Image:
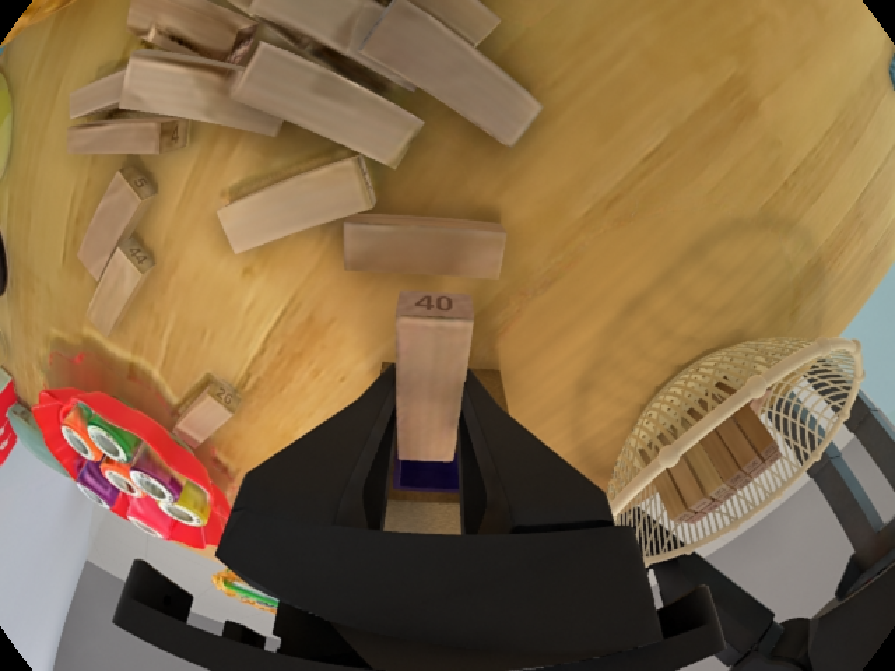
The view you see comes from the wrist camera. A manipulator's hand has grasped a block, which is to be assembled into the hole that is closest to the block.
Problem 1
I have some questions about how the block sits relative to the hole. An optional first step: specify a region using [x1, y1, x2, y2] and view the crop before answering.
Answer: [280, 260, 540, 520]
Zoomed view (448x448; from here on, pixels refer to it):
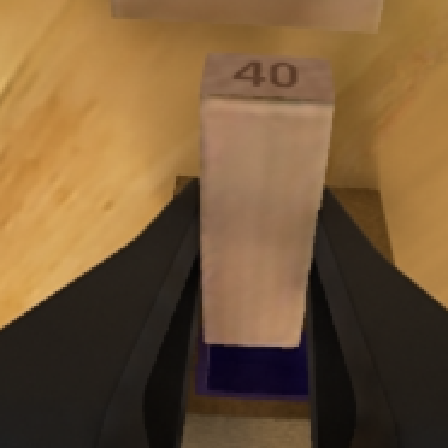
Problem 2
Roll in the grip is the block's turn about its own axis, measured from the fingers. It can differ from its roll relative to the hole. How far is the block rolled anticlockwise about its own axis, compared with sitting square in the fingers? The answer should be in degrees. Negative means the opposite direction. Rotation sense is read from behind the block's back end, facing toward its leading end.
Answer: 1
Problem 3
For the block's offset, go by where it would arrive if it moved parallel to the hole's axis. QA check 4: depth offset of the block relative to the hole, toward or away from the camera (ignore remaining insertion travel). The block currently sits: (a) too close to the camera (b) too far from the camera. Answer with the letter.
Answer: b
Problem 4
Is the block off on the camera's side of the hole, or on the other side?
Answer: the other side
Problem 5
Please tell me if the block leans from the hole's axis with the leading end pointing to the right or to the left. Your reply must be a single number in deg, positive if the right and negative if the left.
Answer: 2
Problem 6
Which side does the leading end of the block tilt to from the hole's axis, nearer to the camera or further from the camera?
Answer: further
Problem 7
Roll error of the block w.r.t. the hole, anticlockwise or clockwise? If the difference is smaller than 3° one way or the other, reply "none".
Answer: none
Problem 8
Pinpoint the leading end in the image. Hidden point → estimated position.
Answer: [252, 323]
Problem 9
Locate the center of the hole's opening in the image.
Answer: [262, 362]
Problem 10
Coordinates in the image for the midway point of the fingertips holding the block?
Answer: [258, 206]
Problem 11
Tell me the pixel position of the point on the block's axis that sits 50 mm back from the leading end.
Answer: [262, 152]
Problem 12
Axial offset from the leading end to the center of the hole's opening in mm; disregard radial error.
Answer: 6.6 mm
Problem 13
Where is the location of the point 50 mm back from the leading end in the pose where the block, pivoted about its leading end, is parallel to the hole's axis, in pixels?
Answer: [272, 149]
